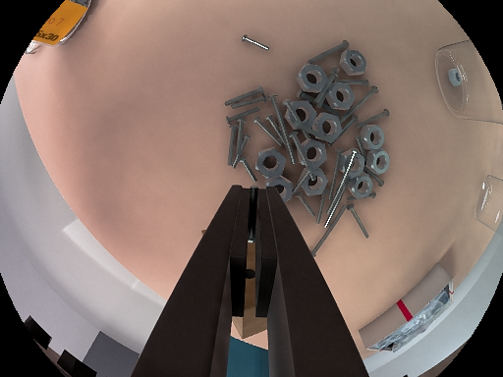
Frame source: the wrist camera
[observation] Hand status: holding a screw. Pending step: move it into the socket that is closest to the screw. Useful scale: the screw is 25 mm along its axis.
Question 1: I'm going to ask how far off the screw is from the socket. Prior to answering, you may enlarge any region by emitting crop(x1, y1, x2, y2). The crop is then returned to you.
crop(190, 160, 340, 310)
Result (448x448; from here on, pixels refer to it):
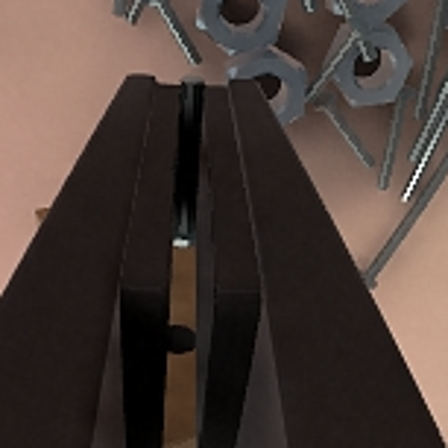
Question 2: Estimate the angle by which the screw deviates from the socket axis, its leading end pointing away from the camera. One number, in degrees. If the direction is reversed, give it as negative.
-1.3
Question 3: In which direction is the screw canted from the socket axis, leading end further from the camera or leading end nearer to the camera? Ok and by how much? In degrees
1.3° nearer
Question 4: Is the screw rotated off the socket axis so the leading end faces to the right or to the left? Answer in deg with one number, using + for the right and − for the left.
-0.1
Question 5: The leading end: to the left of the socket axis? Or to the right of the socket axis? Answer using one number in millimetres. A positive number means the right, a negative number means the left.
0
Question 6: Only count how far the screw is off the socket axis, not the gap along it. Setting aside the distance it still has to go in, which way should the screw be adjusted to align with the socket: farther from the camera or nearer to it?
Farther
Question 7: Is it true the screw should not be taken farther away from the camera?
No
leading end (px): (183, 242)
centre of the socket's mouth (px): (177, 339)
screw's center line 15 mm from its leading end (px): (188, 147)
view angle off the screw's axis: 56.5°
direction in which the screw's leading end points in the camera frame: [-0.04, 0.96, 0.29]
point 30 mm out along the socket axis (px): (184, 186)
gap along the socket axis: 22 mm
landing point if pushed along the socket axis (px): (178, 347)
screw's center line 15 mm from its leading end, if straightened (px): (188, 149)
